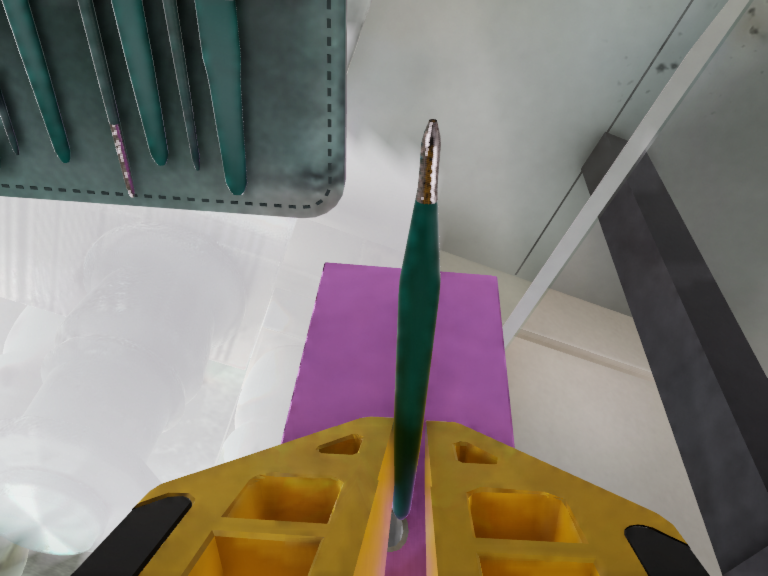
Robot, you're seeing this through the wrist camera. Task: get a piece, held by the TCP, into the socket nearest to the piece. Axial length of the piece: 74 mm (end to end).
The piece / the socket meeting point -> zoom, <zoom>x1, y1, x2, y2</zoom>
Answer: <zoom>250, 356, 470, 576</zoom>
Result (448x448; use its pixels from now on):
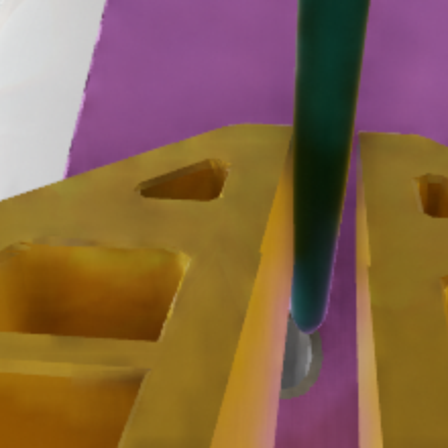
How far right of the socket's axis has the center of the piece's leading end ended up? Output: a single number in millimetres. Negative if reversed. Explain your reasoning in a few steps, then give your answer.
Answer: Leading end at (307, 326), socket at (262, 350)
Gap along the axis ≈ 8.1 mm
Pushed straight in, it lands at (301, 376)
Its miss has a component of 41.2 px right
Scale that way ≈ 11.15 px/mm
Offset = 41.2 / 11.15 = 3.7 mm
Answer: 3.7
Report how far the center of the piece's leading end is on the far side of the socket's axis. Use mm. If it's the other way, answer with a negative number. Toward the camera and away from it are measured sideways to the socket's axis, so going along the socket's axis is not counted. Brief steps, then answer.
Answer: Leading end at (307, 326), socket at (262, 350)
Gap along the axis ≈ 8.1 mm
Pushed straight in, it lands at (301, 376)
Its miss has a component of 21.9 px towards the camera
Scale that way ≈ 10.36 px/mm
Offset = 21.9 / 10.36 = 2.1 mm
Answer: -2.1
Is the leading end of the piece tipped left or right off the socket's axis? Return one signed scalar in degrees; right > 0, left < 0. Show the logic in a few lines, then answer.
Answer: Leading end at (307, 326)
30 mm back along its center line: (326, 102)
If it were straight, that would be at (333, 94)
The difference has a component of 6.1 px left
At about 14.25 px/mm, that's 6.1 / 14.25 = 0.4 mm
Its rear end leans asin(0.4 / 30) = 1° that way, so its leading end points right
Answer: 1
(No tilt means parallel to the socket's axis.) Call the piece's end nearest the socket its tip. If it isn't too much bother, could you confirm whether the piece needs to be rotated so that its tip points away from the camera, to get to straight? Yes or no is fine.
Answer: No
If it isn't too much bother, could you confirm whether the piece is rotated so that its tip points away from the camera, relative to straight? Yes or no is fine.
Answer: Yes
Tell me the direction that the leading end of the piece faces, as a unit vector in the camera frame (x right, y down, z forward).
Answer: [-0.03, 0.76, 0.65]
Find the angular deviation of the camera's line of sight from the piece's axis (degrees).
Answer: 30 deg
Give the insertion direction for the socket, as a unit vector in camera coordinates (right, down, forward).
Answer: [-0.04, 0.77, 0.63]
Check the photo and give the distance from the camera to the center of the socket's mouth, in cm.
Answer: 12.6 cm
